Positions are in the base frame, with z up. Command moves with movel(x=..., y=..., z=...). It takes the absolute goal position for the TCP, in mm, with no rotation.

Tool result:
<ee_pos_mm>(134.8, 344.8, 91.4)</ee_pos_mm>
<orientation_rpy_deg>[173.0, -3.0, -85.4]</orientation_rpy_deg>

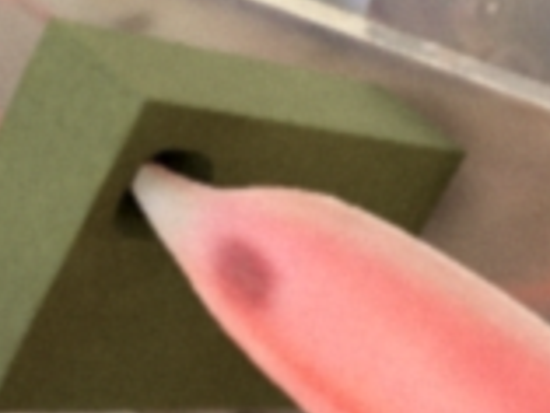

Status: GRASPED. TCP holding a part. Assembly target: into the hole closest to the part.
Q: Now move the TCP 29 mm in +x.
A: movel(x=163.8, y=344.8, z=91.4)
